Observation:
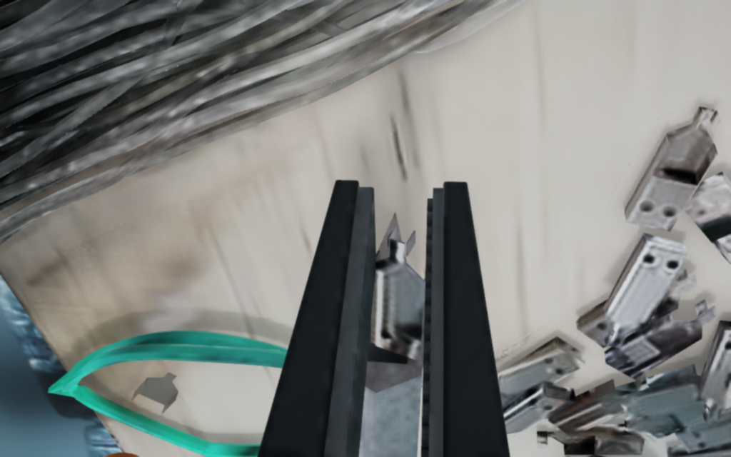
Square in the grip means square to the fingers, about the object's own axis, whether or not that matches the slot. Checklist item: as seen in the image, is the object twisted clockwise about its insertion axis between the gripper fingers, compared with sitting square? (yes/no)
Yes

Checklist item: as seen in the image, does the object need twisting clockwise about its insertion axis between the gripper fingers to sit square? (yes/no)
No

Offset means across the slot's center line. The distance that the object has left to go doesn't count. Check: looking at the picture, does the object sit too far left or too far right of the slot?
Too far right

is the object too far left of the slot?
no

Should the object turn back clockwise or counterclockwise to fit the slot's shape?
counterclockwise

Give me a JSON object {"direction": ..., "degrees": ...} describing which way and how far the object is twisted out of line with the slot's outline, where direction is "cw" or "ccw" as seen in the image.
{"direction": "cw", "degrees": 19}

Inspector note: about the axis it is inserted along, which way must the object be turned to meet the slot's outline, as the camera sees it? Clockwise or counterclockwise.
counterclockwise
